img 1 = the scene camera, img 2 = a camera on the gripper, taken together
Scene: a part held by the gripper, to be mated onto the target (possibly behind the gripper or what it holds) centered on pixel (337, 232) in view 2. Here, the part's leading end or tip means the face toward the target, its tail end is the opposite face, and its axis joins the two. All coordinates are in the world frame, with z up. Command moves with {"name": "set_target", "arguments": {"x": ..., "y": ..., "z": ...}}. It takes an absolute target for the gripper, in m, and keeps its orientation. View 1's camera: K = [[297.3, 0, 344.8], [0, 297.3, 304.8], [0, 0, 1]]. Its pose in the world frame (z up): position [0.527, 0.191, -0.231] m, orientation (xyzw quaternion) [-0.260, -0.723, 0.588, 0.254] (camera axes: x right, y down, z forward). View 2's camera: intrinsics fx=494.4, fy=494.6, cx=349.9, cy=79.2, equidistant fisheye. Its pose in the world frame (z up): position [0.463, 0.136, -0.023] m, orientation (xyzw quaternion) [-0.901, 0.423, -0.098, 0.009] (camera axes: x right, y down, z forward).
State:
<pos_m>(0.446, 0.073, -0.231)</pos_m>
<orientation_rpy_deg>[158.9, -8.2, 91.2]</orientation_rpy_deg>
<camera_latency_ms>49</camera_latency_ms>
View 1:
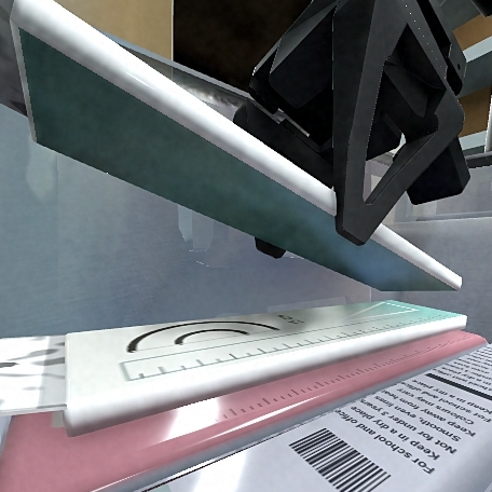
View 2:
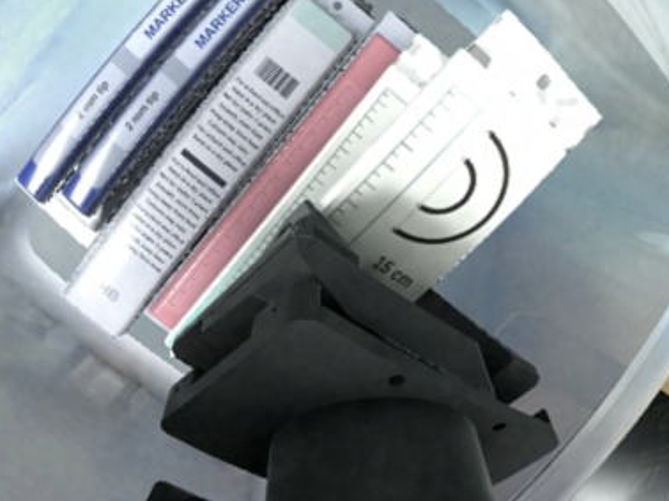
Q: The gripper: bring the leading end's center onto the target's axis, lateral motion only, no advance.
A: {"name": "set_target", "arguments": {"x": 0.449, "y": 0.077, "z": -0.231}}
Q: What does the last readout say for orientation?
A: [158.9, -8.2, 91.2]
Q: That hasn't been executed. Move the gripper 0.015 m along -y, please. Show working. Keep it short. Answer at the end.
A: Now at (0.446, 0.073, -0.231)
Move by (0.000, -0.015, 0.000)
x: 0.446 + 0.000 = 0.446
y: 0.073 - 0.015 = 0.058
z: -0.231 + 0.000 = -0.231
So: {"name": "set_target", "arguments": {"x": 0.446, "y": 0.058, "z": -0.231}}
